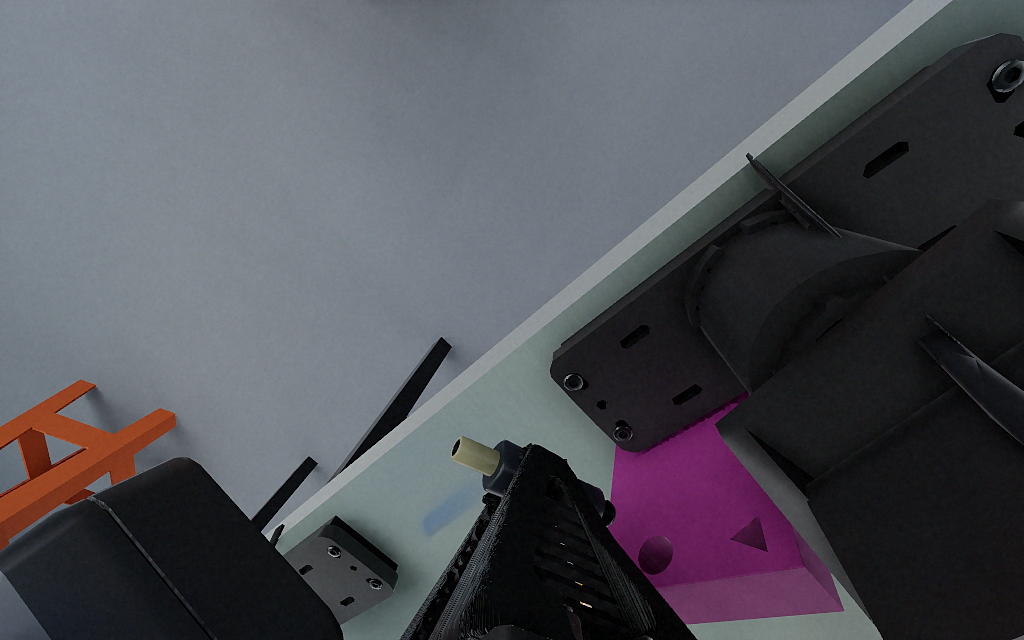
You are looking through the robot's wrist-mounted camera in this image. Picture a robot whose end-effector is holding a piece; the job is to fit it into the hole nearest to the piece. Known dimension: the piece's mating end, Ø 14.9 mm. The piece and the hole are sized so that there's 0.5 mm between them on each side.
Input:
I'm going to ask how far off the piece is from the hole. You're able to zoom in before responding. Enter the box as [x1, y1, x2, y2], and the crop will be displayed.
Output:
[600, 470, 720, 590]
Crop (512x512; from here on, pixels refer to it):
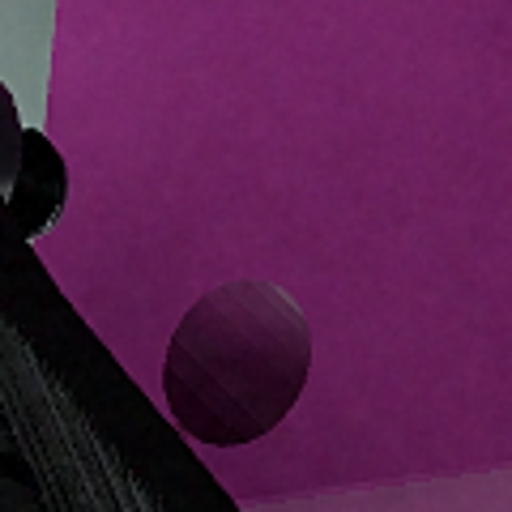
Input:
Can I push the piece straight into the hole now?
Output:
No. Tilt the piece's rear end 17 deg up in the image, pivoting on its leading end. Shift the piece 1.6 mm up in the image and 0.9 mm away from the camera. Then guide it straight in.
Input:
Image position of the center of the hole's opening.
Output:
(235, 359)
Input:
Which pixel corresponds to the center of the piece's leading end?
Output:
(40, 191)
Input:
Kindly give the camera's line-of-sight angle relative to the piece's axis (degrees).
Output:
52 deg
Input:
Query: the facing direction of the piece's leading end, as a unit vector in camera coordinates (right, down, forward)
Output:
[0.84, 0.47, 0.26]
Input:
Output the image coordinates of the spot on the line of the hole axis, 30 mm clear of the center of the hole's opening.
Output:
(35, 162)
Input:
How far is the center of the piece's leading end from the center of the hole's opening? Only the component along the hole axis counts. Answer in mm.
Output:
28.4 mm
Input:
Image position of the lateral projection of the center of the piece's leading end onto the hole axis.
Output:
(46, 172)
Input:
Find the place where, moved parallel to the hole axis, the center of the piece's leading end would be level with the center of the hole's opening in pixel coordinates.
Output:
(230, 379)
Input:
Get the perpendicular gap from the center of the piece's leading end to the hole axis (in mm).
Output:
1.9 mm
